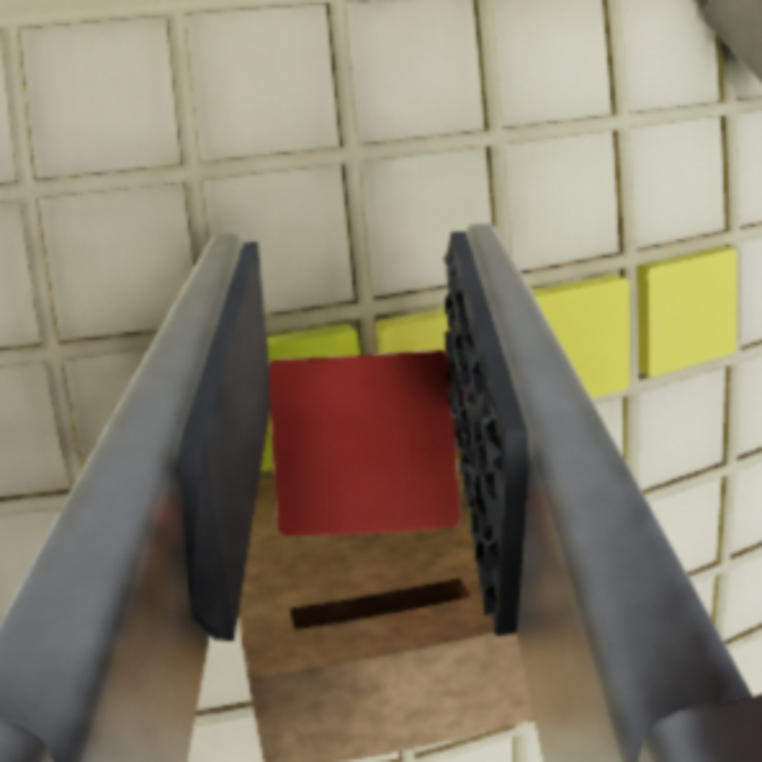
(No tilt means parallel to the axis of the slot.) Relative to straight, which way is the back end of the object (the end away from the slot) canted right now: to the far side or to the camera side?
Far side
